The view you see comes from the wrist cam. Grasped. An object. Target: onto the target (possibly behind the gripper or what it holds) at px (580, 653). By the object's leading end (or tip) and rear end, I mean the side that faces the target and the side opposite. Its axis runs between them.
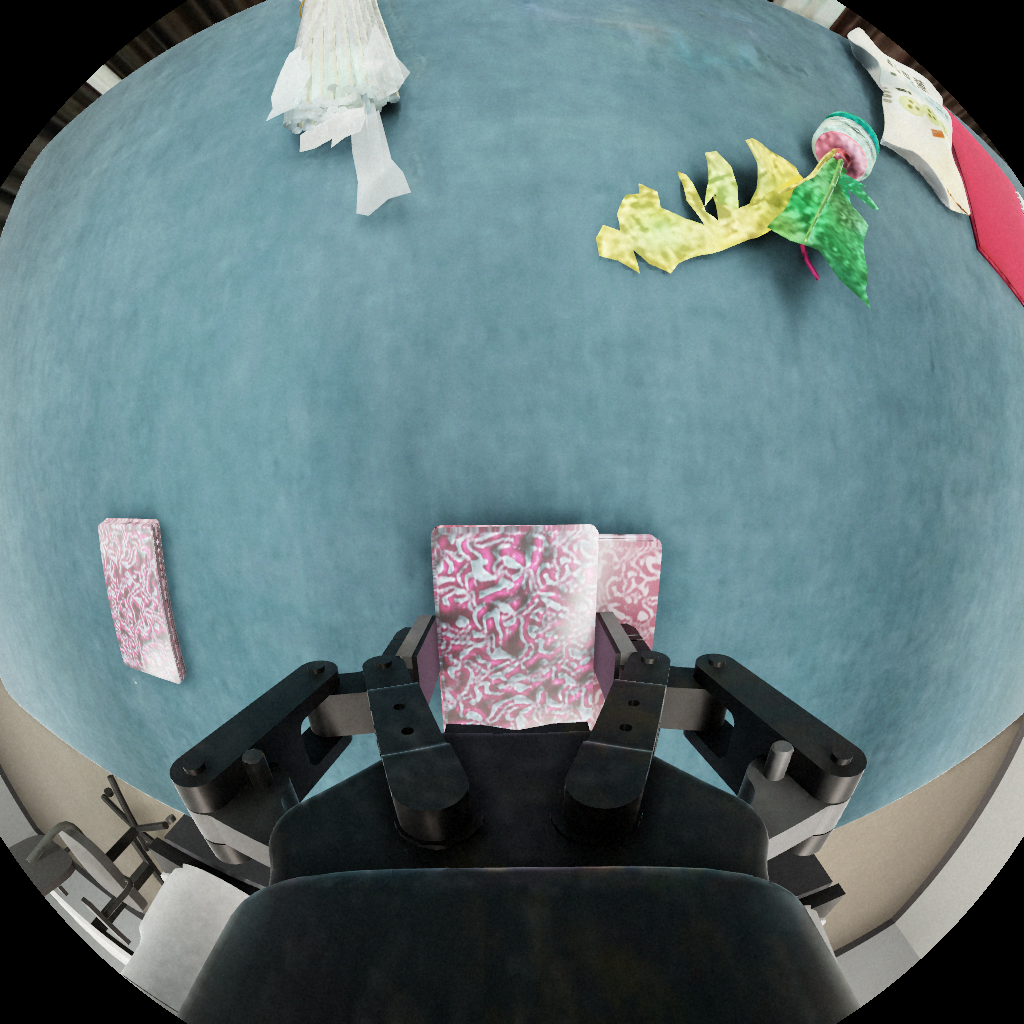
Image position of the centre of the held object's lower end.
(515, 645)
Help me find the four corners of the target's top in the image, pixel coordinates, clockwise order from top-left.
(505, 539), (663, 539), (638, 738), (504, 743)
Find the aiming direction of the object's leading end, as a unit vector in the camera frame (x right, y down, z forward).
[0.01, -0.09, 1.00]
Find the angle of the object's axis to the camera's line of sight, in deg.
24 degrees
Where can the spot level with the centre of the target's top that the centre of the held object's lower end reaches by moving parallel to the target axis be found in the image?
(515, 640)
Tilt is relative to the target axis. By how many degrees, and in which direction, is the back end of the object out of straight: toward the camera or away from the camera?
2°, toward the camera
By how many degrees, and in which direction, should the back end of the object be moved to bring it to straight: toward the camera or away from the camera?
2°, away from the camera
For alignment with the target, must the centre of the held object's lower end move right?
Yes
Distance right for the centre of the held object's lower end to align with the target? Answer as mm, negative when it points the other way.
23.9
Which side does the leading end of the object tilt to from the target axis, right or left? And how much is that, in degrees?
Left, 1 degree
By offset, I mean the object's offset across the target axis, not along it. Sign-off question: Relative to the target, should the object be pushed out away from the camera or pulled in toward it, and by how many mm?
Out away from the camera, 10.0 mm
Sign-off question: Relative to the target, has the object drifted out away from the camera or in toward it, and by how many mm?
In toward the camera, 10.0 mm
